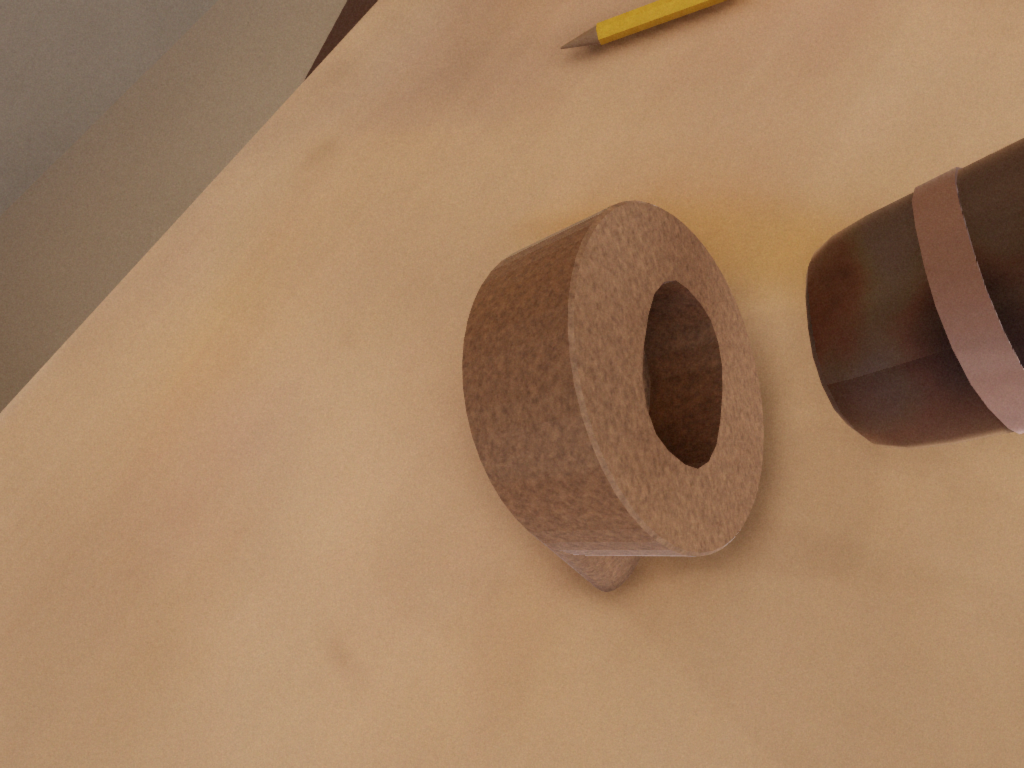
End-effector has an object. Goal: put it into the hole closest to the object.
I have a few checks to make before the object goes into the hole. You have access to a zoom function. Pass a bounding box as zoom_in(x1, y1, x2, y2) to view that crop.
zoom_in(510, 130, 980, 600)
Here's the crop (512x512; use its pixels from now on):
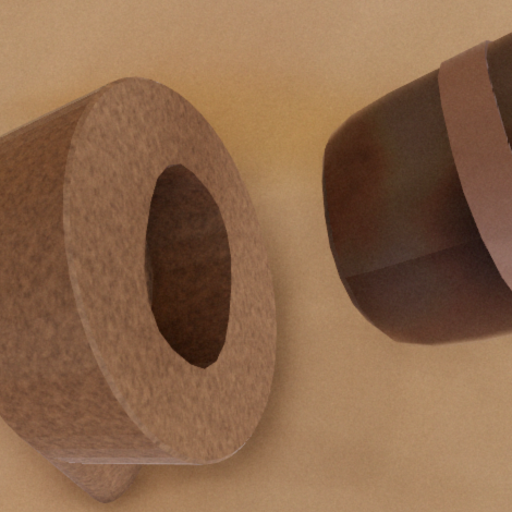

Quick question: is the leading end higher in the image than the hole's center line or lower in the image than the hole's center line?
Lower

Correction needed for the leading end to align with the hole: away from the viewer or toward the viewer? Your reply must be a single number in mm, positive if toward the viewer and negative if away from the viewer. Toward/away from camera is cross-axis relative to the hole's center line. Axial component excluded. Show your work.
Leading end at (363, 236), hole at (191, 262)
Gap along the axis ≈ 25.9 mm
Pushed straight in, it lands at (181, 275)
Its miss has a component of 13.2 px toward the viewer
Scale that way ≈ 3.13 px/mm
Offset = 13.2 / 3.13 = 4.2 mm
Answer: -4.2

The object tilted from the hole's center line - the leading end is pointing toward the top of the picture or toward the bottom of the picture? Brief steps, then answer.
Leading end at (363, 236)
10 mm back along its center line: (451, 204)
If it were straight, that would be at (456, 216)
The difference has a component of 12.2 px toward the top of the picture
At about 8.67 px/mm, that's 12.2 / 8.67 = 1.4 mm
Its back end leans asin(1.4 / 10) = 8° that way, so its leading end points toward the bottom of the picture
Answer: Down

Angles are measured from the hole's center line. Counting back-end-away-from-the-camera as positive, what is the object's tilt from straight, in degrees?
-5 degrees

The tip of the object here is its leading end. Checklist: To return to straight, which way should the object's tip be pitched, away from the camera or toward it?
The tip should be pitched 5° toward the camera.

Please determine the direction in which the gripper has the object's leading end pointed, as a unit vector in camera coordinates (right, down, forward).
[-0.60, 0.31, 0.74]

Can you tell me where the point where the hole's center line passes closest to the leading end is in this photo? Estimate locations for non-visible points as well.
(370, 222)
